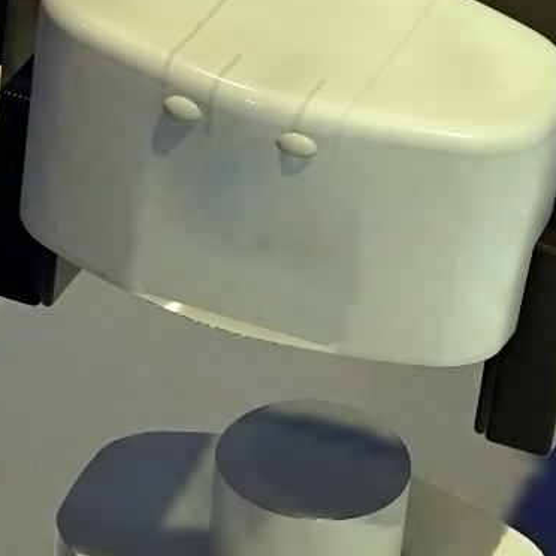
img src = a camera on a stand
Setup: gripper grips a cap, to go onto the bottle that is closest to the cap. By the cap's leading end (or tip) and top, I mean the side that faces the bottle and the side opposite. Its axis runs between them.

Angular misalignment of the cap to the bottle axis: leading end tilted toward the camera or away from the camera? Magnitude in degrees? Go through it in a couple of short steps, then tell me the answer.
If it were straight, the cap would be seen about 54° from end-on
It's seen about 58° from end-on
Its top leans 58 - 54 = 4° away from the camera, so its leading end points toward the camera
Final answer: toward, 4 degrees
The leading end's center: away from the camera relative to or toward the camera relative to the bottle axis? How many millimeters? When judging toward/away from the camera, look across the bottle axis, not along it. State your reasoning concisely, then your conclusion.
Leading end at (277,250), bottle at (313,458)
Gap along the axis ≈ 21.1 mm
Pushed straight on, it lands at (259,435)
Its miss has a component of 17.7 px away from the camera
Scale that way ≈ 6.79 px/mm
Offset = 17.7 / 6.79 = 2.6 mm
Final answer: away, 2.6 mm
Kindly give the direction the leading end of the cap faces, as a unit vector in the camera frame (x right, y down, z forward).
[-0.14, 0.82, 0.55]
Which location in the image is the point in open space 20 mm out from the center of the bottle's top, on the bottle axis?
(331,283)
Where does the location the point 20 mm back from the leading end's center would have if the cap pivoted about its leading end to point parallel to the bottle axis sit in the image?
(295,63)
